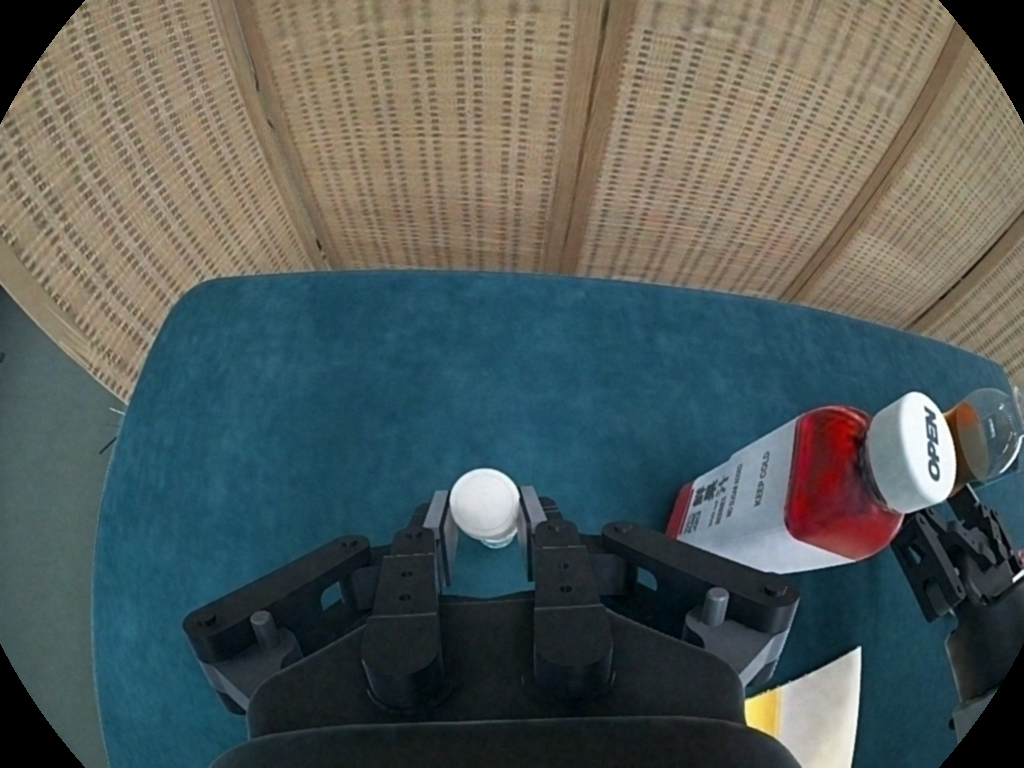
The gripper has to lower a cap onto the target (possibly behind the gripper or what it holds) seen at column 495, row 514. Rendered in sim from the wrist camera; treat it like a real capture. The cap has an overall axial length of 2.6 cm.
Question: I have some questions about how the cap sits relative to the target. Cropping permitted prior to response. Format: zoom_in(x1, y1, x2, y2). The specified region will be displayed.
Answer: zoom_in(420, 440, 550, 570)
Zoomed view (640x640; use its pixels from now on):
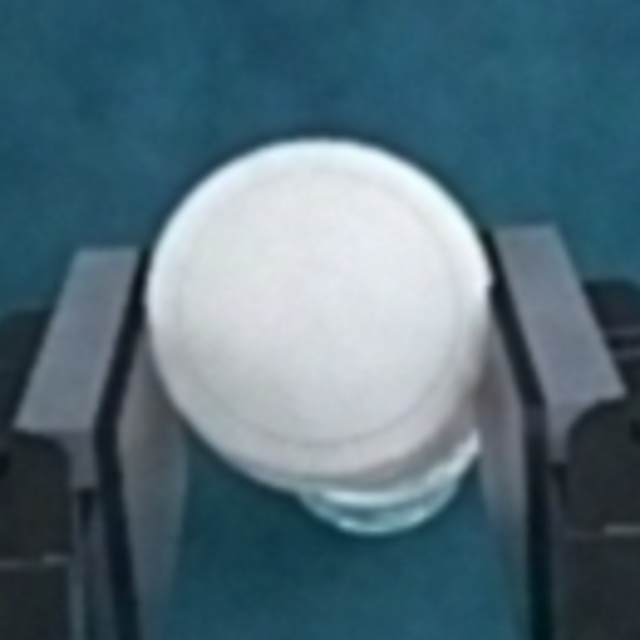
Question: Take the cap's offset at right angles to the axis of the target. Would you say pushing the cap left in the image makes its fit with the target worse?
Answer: Yes
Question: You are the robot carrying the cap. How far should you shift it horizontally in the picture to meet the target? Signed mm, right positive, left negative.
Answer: +4 mm
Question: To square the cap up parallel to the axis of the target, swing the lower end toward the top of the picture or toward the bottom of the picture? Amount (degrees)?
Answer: Down, 1°
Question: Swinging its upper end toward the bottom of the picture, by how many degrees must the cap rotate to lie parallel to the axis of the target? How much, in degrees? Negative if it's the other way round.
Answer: -1
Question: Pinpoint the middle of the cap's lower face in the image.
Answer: (321, 347)
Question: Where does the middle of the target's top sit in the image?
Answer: (370, 366)
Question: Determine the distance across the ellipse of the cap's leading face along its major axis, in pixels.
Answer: 298 px
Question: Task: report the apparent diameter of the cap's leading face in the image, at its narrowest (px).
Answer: 289 px
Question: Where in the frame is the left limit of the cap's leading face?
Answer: (172, 343)
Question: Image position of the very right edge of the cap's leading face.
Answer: (470, 349)
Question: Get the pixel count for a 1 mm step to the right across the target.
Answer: 11.0
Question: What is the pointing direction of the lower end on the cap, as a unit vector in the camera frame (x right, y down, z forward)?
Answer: [-0.06, 0.42, 0.91]
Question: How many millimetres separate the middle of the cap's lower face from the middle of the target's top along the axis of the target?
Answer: Can't tell exactly when looking along the axis: about 0 to 18 mm. A side view would settle it.
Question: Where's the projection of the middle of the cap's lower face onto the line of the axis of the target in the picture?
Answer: (369, 347)
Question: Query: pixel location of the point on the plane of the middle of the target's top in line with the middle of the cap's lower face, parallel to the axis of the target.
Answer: (326, 366)
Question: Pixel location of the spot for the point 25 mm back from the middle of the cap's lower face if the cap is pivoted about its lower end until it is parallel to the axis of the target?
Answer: (309, 301)
